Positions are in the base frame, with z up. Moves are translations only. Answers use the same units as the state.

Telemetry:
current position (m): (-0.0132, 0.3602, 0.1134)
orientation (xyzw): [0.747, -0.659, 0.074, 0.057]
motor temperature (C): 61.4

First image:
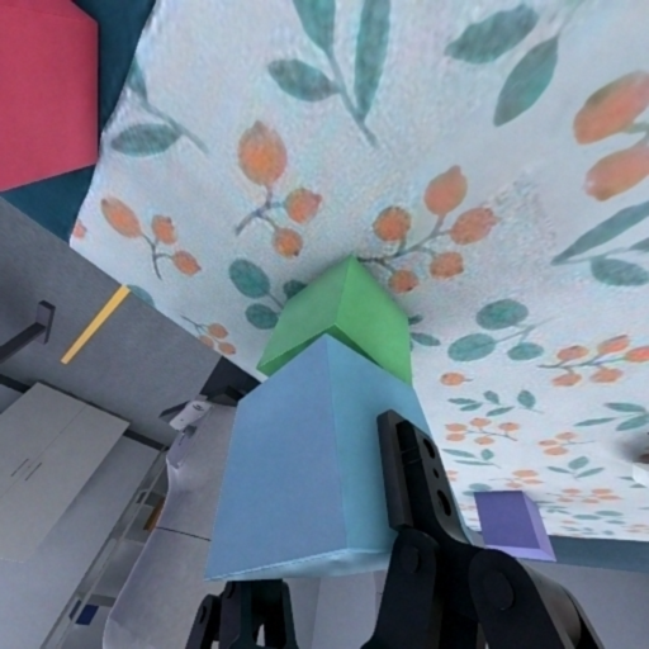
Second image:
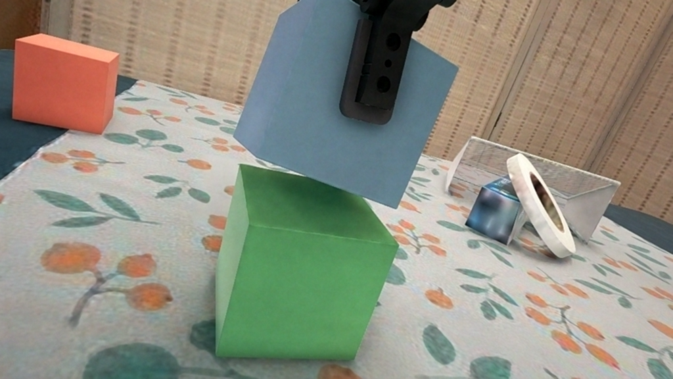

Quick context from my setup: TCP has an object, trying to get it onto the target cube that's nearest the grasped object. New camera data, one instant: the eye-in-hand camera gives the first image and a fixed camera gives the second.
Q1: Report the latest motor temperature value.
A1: 61.4 C
